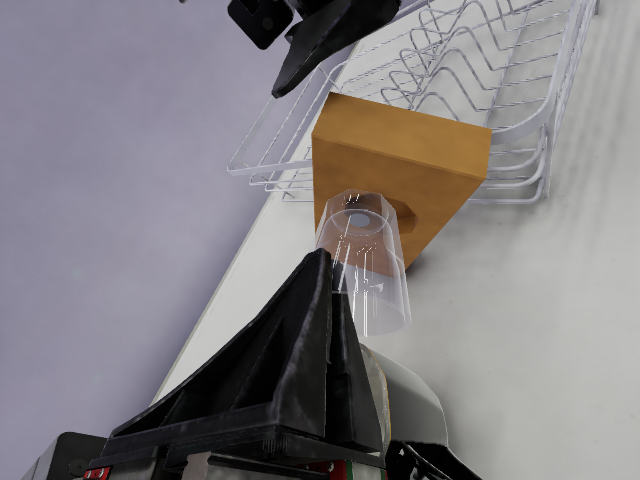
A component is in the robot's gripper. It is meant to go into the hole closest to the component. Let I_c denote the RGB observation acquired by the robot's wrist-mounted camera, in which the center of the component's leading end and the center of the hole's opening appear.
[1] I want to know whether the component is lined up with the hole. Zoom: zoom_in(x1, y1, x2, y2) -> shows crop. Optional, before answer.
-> zoom_in(280, 100, 500, 320)
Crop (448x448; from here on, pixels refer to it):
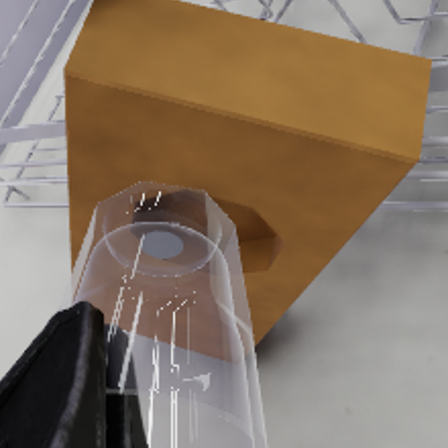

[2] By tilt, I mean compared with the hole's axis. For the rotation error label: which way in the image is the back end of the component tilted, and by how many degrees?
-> Right, 9°

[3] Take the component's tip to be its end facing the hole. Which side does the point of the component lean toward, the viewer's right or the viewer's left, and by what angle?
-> The viewer's left, 9°

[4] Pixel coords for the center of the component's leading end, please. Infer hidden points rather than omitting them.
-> (161, 231)

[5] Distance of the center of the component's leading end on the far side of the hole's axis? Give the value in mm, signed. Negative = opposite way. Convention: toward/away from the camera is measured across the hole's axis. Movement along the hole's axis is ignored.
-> -6

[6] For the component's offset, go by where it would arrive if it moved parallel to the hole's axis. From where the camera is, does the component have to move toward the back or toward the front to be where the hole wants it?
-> back

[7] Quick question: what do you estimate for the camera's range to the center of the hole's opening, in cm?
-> 20.7 cm

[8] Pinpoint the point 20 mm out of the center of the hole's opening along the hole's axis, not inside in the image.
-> (189, 289)

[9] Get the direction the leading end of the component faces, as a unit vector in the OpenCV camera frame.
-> [0.15, -0.81, 0.56]

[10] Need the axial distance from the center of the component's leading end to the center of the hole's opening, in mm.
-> 6

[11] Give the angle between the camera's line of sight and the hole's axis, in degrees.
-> 60

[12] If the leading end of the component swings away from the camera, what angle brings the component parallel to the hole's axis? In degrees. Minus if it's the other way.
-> -11

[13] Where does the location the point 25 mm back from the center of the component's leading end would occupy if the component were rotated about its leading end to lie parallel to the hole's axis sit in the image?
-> (140, 298)

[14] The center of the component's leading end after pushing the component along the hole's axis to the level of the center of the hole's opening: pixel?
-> (165, 217)
